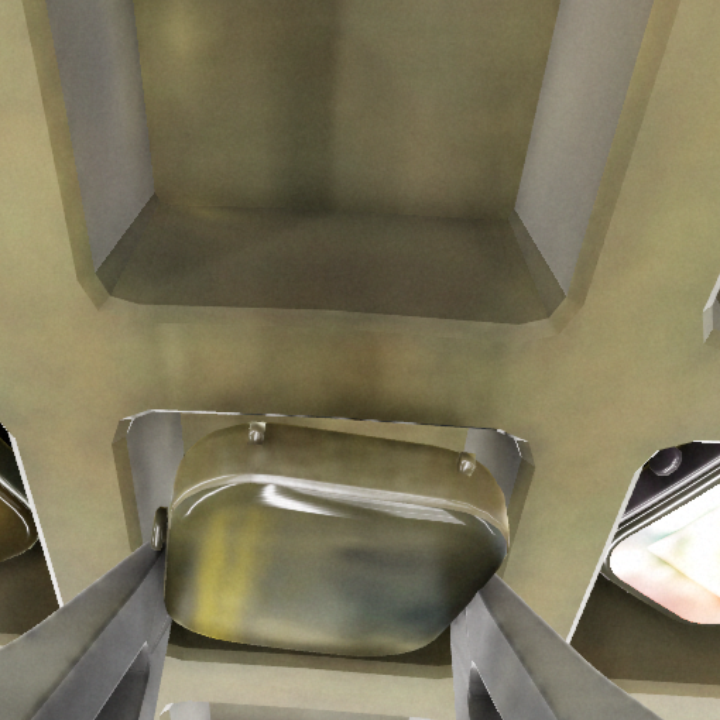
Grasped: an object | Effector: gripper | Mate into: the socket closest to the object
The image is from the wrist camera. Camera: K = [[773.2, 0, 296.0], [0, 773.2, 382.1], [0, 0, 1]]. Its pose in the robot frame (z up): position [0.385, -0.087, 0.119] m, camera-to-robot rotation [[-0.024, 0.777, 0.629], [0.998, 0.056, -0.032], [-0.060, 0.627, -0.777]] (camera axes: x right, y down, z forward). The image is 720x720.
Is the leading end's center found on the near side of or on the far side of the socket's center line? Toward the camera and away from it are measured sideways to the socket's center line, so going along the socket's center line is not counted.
Near side

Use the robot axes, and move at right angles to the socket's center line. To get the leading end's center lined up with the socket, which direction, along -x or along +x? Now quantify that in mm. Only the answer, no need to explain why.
+x, 21.9 mm

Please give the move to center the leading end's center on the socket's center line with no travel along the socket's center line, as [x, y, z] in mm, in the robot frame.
[21.9, -0.5, 0.0]

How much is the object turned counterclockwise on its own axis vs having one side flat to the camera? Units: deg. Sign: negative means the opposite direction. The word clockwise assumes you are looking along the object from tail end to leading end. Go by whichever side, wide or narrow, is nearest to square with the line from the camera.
-10

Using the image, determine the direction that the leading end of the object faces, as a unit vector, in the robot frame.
[-0.23, 0.00, -0.97]

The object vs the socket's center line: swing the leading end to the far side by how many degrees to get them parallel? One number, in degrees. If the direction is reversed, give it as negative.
13

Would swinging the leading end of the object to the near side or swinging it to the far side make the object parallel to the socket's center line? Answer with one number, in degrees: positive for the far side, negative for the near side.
13

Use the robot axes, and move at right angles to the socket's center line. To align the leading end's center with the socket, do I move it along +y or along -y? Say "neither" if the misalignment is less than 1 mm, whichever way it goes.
neither

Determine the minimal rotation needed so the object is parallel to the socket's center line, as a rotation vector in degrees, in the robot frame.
[0, -13, 0]

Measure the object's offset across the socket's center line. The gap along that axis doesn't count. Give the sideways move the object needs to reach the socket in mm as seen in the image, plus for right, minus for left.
-0.7 mm

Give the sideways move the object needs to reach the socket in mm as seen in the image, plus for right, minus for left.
-0.7 mm
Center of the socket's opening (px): [315, 563]
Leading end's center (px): [322, 511]
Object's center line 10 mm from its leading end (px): [319, 578]
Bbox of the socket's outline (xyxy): [106, 406, 545, 680]
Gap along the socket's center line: 7.9 mm
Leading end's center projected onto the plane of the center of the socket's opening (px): [324, 471]
